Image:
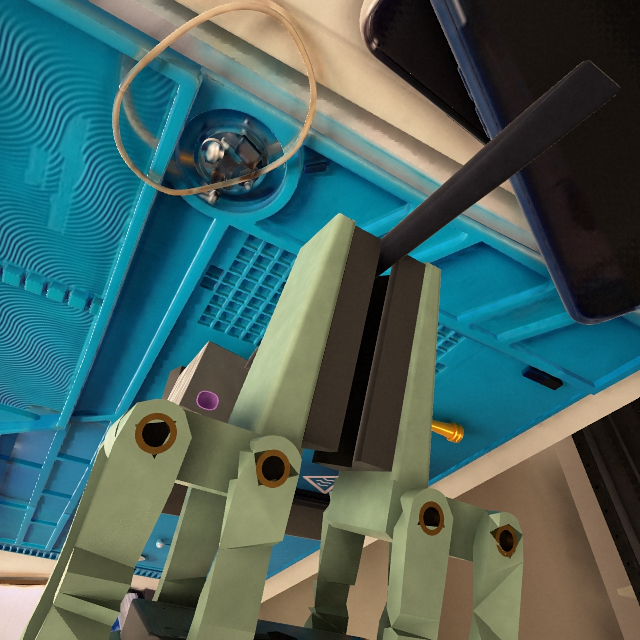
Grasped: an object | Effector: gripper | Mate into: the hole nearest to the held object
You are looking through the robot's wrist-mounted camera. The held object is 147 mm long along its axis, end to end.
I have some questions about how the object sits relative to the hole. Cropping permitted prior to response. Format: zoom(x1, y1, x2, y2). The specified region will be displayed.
zoom(180, 350, 280, 450)
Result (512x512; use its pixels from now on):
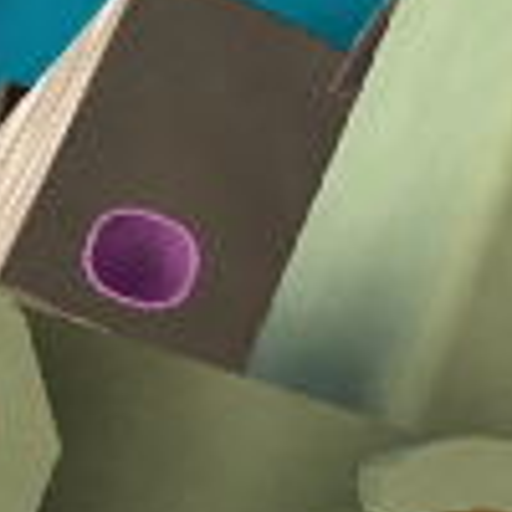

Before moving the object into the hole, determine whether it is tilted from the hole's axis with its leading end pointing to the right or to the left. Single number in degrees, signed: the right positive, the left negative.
0

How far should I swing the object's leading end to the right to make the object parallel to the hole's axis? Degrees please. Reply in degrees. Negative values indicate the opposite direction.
0

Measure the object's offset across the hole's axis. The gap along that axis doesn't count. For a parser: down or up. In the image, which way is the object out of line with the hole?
up

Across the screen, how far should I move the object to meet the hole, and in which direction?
4.9 mm to the left

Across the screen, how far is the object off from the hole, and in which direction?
4.9 mm to the right
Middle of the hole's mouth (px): (141, 258)
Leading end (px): (333, 94)
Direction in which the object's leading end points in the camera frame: [-0.48, 0.37, 0.79]
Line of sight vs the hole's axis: 22°
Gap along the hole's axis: 0.0313 m
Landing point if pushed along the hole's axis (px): (203, 205)
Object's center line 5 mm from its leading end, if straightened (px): (357, 73)
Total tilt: 1°
